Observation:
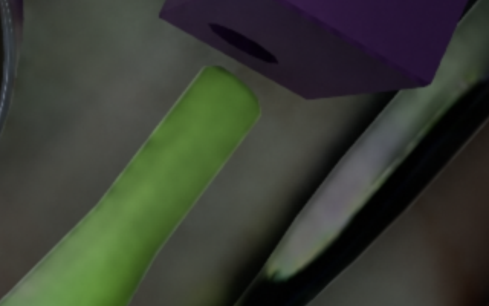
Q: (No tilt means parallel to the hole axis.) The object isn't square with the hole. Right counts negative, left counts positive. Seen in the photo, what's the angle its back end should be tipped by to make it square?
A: -12°

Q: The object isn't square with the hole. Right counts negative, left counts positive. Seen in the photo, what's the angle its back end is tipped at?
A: 12°

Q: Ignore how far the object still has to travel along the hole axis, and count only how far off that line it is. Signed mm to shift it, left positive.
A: 2 mm

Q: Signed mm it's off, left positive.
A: -2 mm

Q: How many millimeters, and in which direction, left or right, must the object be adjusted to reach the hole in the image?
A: 2 mm, left

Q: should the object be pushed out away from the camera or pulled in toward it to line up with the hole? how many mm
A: pulled in toward the camera, 6 mm

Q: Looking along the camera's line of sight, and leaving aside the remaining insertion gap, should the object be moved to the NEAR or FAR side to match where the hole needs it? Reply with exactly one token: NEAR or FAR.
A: NEAR
